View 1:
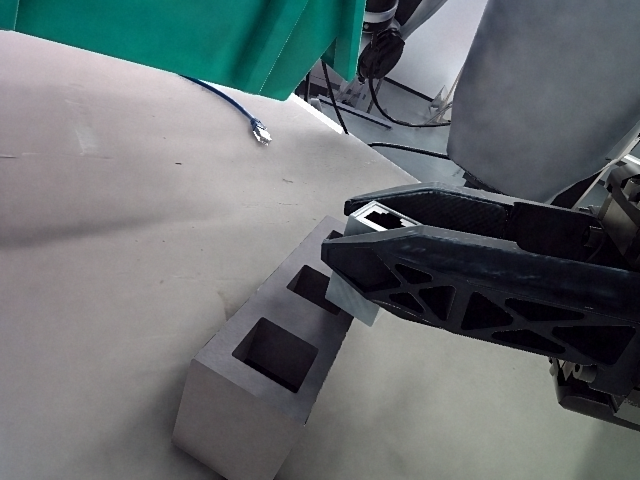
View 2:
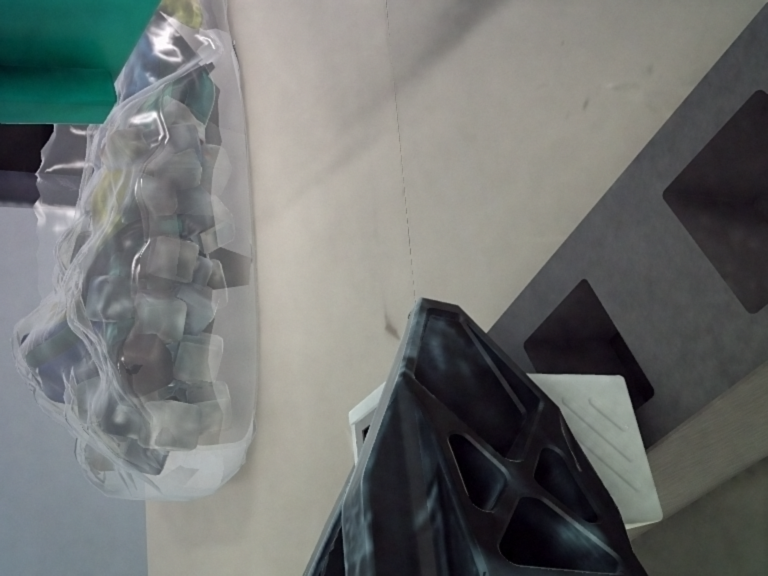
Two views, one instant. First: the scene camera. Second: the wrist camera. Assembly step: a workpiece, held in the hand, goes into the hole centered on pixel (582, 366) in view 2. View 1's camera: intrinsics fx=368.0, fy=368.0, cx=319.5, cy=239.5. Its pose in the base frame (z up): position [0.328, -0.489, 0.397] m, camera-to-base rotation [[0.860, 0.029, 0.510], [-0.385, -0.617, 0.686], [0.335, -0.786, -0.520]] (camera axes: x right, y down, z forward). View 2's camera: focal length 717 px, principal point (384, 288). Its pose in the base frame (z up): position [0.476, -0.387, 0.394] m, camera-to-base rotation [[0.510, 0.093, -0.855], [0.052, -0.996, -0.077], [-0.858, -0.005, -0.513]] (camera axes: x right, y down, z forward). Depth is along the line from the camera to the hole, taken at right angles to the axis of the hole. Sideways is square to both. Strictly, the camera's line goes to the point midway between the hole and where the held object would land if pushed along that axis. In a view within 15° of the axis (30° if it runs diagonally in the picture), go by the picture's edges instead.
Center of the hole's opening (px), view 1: (320, 288)
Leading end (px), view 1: (358, 301)
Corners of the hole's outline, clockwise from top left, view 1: (304, 263), (351, 289), (337, 316), (285, 287)
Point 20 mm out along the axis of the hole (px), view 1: (339, 246)
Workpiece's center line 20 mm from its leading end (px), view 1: (374, 257)
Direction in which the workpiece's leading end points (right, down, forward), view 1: [-0.21, 0.81, 0.54]
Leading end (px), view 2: (605, 459)
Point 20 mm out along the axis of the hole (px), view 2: (479, 373)
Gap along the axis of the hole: 4.0 mm
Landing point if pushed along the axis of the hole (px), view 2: (624, 455)
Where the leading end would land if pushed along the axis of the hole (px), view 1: (353, 309)

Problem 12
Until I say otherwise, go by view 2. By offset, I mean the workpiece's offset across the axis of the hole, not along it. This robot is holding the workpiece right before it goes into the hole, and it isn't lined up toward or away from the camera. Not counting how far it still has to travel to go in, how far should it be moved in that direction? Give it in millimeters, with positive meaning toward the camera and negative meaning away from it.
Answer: -5.3 mm

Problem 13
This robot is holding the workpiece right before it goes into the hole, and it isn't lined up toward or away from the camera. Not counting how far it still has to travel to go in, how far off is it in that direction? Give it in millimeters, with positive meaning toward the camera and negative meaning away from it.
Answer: +5.3 mm

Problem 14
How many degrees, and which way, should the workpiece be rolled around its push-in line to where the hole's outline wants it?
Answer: 13° counterclockwise.

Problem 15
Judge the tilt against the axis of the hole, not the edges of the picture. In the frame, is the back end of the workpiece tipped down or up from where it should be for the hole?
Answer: up

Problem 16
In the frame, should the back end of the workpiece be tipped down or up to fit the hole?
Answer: down

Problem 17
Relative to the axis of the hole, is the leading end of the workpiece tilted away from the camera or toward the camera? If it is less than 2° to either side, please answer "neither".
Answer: Toward

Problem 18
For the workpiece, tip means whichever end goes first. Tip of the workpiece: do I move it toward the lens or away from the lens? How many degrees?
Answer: Away from the lens, 6°

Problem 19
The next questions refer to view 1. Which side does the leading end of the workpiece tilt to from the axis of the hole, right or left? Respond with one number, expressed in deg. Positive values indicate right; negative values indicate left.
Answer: 7

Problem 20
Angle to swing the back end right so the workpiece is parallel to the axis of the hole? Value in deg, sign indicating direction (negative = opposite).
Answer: 7

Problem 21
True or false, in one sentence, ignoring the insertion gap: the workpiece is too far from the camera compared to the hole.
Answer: False, it is not too far from the camera.

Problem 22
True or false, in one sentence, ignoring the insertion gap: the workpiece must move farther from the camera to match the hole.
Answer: True, it must move farther from the camera.
